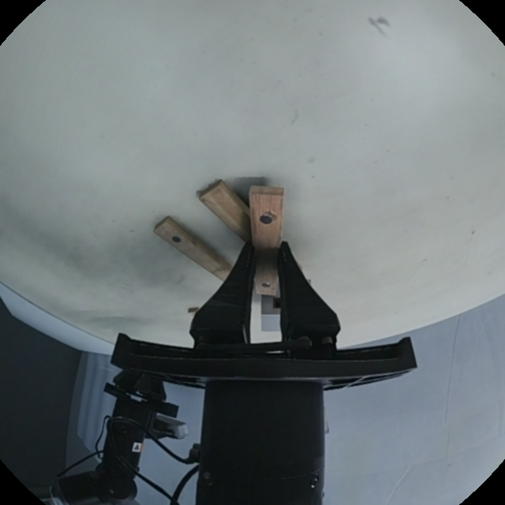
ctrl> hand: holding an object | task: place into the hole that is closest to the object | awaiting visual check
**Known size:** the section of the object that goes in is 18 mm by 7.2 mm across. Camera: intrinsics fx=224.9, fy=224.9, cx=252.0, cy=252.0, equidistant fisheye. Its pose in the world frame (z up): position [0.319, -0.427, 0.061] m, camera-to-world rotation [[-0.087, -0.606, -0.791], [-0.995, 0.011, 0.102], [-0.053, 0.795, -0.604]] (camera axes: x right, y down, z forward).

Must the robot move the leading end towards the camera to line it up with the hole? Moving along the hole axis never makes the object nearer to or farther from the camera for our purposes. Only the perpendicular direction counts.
Yes

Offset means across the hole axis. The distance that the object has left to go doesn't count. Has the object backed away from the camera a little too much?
Yes

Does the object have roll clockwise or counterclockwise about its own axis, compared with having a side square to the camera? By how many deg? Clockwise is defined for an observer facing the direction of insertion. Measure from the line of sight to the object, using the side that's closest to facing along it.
7 deg clockwise

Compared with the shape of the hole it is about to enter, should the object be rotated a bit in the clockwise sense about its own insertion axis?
No

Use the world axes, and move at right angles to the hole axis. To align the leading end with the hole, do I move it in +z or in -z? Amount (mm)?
8.3 mm +z

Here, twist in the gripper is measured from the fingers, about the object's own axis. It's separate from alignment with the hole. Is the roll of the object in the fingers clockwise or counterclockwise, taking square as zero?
Clockwise

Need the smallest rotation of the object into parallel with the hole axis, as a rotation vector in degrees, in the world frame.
[0, 0, 0]

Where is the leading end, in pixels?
[266, 291]

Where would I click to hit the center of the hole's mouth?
[286, 302]

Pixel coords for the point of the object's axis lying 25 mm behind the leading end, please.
[266, 276]

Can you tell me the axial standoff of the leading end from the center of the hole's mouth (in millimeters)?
6.7

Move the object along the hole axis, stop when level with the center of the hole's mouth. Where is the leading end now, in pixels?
[266, 294]
